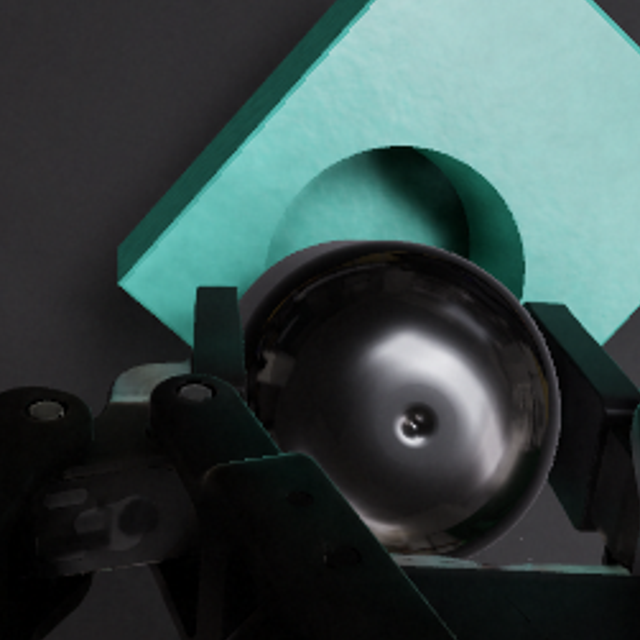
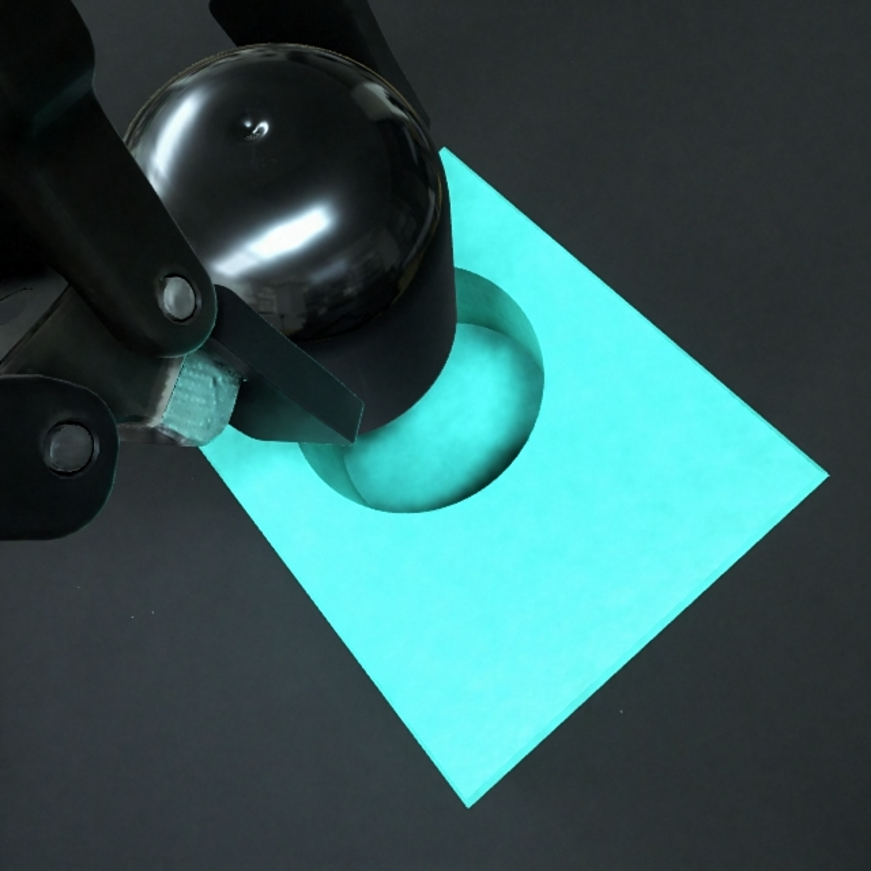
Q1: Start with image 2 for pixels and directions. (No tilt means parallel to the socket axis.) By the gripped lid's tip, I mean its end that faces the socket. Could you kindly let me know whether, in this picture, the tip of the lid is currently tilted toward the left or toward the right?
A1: The tip is tilted toward the left.

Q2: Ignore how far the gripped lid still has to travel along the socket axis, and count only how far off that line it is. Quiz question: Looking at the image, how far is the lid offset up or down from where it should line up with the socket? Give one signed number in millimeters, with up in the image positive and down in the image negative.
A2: +12.4 mm

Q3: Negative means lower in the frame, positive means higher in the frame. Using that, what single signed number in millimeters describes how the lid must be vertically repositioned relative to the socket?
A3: -12.4 mm

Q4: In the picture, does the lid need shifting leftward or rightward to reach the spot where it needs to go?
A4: It needs shifting rightward.

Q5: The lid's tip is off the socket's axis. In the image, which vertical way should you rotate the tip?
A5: Up
